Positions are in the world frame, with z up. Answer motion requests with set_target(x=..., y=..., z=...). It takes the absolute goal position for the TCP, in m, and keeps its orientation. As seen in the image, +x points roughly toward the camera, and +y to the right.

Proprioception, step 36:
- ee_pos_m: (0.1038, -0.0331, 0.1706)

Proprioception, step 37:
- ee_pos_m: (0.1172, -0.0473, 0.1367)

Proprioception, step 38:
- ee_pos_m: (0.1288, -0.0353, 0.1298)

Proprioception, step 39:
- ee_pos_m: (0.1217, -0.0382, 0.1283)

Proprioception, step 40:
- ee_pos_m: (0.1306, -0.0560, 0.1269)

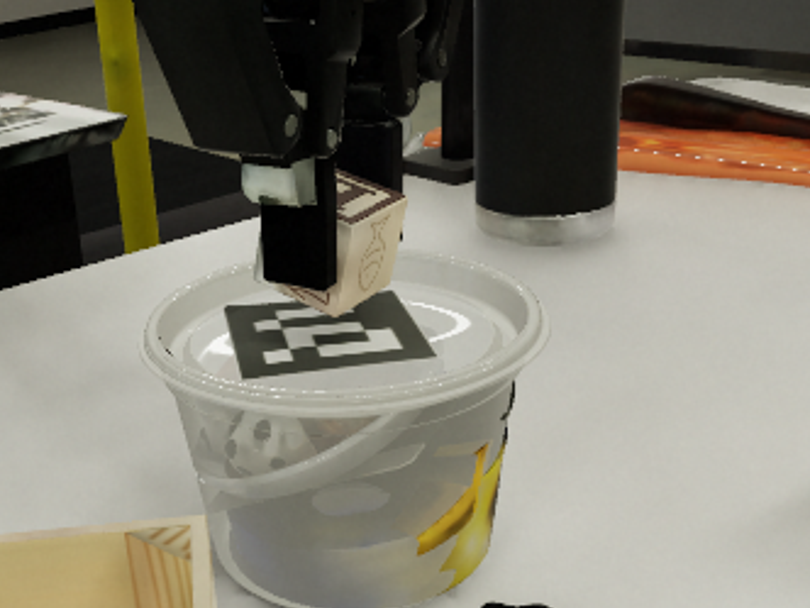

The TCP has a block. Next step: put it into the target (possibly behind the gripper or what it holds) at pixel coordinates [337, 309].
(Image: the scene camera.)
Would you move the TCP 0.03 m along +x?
set_target(x=0.1606, y=-0.0560, z=0.1269)
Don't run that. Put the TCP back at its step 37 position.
set_target(x=0.1172, y=-0.0473, z=0.1367)
